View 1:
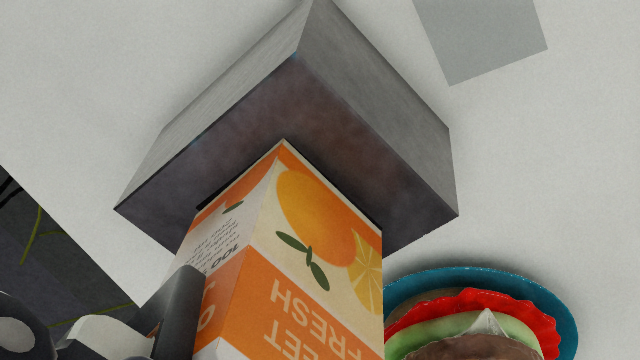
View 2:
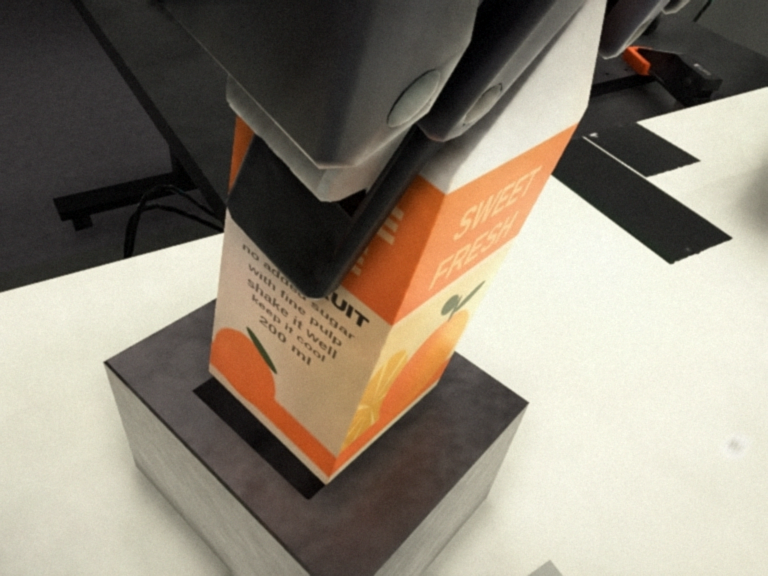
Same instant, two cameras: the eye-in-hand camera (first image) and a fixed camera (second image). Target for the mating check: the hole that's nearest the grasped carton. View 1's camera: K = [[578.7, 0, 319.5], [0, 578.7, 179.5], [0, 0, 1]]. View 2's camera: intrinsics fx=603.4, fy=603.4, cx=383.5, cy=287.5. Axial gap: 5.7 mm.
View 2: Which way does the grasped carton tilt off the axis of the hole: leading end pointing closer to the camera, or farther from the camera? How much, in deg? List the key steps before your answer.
Leading end at (327, 378)
30 mm back along its center line: (356, 288)
If it were straight, that would be at (334, 283)
The difference has a component of 1.7 px closer to the camera
At about 3.39 px/mm, that's 1.7 / 3.39 = 0.5 mm
Its tail end leans asin(0.5 / 30) = 1° that way, so its leading end points farther from the camera
Answer: 1 degree farther
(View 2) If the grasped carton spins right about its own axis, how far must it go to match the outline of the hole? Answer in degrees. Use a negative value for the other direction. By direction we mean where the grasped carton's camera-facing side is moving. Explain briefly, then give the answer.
Across its leading end, its midline runs from (274, 330) to (386, 430)
Matched to the hole, that would run from (275, 329) to (385, 431)
So it's rolled about 1° right
Answer: -1
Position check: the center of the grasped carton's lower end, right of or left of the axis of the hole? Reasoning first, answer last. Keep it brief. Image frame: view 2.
Leading end at (327, 378), hole at (314, 390)
Gap along the axis ≈ 5.7 mm
Pushed straight in, it lands at (326, 393)
Its miss has a component of 12.7 px right
Scale that way ≈ 4.19 px/mm
Offset = 12.7 / 4.19 = 3.0 mm
Answer: right
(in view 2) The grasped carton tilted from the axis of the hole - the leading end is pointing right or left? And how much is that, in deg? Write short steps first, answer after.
Leading end at (327, 378)
30 mm back along its center line: (356, 288)
If it were straight, that would be at (334, 283)
The difference has a component of 21.5 px right
At about 5.0 px/mm, that's 21.5 / 5.0 = 4.3 mm
Its tail end leans asin(4.3 / 30) = 8° that way, so its leading end points left
Answer: 8 degrees left
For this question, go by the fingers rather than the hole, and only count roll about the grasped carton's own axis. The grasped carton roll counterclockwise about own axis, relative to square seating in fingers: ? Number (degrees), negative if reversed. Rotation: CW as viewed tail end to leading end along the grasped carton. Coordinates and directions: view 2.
-3
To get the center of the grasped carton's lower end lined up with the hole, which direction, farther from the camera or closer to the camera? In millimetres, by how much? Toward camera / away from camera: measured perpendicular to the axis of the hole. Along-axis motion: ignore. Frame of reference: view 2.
0.7 mm farther
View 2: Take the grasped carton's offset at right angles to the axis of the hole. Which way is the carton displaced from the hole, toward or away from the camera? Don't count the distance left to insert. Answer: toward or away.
toward
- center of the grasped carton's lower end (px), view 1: (287, 223)
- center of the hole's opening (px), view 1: (288, 218)
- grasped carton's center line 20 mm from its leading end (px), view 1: (277, 266)
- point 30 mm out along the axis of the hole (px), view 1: (269, 294)
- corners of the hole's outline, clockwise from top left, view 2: (191, 390), (319, 307), (430, 389), (307, 501)
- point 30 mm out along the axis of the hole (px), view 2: (318, 300)
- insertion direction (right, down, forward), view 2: [-0.11, 0.73, 0.67]
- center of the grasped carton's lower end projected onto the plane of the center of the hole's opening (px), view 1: (290, 210)
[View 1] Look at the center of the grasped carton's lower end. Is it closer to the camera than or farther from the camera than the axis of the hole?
closer
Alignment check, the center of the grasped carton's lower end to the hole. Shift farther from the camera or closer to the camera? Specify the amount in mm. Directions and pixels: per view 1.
3.1 mm farther
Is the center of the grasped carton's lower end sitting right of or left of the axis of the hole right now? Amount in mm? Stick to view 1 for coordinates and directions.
0.2 mm right
